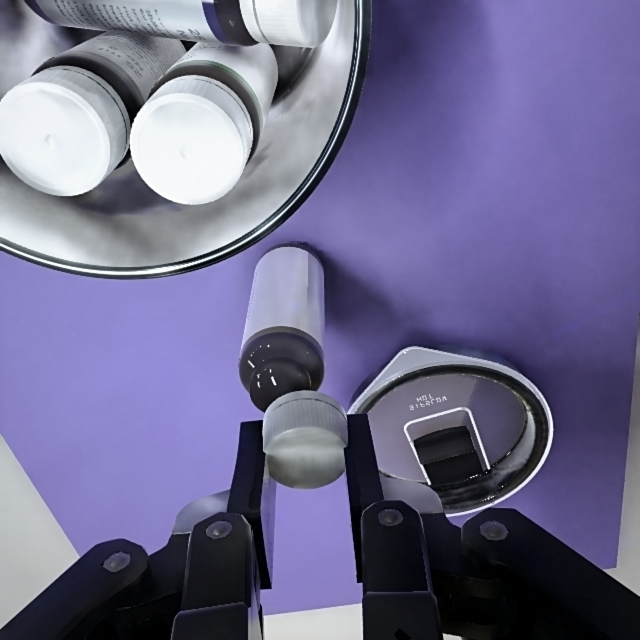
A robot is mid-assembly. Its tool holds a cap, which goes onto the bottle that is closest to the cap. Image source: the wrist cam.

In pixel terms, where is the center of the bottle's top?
(280, 393)
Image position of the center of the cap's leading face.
(305, 422)
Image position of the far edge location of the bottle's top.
(279, 416)
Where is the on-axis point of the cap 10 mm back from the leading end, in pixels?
(306, 449)
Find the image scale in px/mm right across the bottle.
3.8
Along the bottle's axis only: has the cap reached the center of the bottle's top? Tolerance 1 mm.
no
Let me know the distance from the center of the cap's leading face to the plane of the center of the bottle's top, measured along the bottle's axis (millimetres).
6.9
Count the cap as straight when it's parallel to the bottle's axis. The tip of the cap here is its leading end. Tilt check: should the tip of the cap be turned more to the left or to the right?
right
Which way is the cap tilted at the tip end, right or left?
Left
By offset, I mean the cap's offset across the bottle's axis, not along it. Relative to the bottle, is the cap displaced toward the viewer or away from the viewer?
Away from the viewer
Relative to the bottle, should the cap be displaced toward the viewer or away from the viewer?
Toward the viewer
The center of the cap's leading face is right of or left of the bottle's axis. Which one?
right
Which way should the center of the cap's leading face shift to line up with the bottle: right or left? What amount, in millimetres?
6.9 mm left
